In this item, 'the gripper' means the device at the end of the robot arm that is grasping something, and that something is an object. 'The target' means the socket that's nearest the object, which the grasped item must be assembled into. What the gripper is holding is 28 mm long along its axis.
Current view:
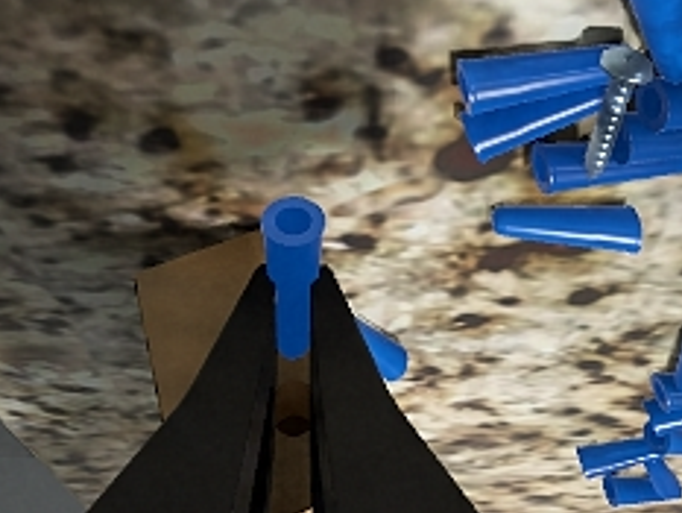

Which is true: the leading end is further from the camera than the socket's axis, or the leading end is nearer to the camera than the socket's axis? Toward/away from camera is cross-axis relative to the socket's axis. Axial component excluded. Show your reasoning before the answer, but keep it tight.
Leading end at (293, 347), socket at (294, 407)
Gap along the axis ≈ 16.7 mm
Pushed straight in, it lands at (292, 388)
Its miss has a component of 18.9 px further from the camera
Scale that way ≈ 6.37 px/mm
Offset = 18.9 / 6.37 = 3.0 mm
Answer: Further
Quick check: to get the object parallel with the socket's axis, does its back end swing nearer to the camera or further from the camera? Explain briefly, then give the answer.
If it were straight, the object would be seen about 22° from end-on
It's seen about 35° from end-on
Its back end leans 35 - 22 = 13° further from the camera, so its leading end points nearer to the camera
Answer: Nearer
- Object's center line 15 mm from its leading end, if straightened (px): (293, 303)
